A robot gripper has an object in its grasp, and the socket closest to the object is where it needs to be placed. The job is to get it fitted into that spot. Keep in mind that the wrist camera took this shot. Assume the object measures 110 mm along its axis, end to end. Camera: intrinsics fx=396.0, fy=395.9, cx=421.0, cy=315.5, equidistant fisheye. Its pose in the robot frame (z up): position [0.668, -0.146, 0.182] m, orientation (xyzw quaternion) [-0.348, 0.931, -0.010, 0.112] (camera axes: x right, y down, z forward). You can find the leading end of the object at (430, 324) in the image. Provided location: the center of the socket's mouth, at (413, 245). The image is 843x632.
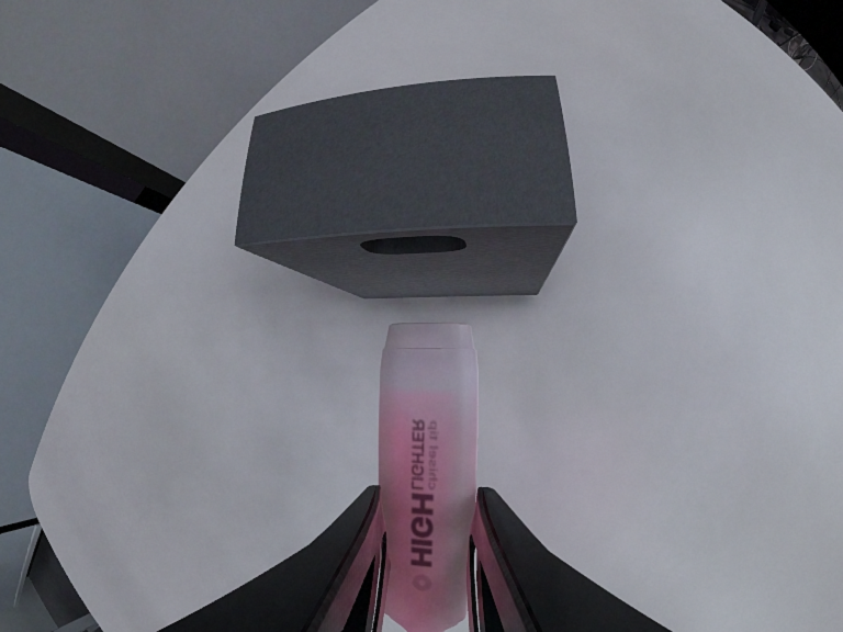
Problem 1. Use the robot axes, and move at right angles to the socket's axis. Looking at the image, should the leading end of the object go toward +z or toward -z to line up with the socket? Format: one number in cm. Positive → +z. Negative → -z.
0.2
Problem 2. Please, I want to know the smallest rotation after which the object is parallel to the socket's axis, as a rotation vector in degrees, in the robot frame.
[-1, -1, 0]
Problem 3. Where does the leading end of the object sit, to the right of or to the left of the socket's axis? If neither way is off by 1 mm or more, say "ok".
Right
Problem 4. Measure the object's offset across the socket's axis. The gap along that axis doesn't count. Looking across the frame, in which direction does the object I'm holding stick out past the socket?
To the right.
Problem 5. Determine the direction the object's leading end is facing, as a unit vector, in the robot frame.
[0.65, -0.76, -0.02]
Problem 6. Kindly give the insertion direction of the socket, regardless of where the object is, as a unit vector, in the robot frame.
[0.66, -0.75, 0.00]
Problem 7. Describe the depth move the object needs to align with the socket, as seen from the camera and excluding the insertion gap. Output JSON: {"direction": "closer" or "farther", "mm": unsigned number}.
{"direction": "closer", "mm": 2}
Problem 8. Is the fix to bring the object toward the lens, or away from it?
Toward the lens, 2 mm.
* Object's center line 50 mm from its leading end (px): (426, 518)
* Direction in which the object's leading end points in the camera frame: [0.01, -0.99, 0.11]
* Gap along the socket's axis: 2.0 cm
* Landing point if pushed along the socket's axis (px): (430, 247)
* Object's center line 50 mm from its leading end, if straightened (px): (428, 517)
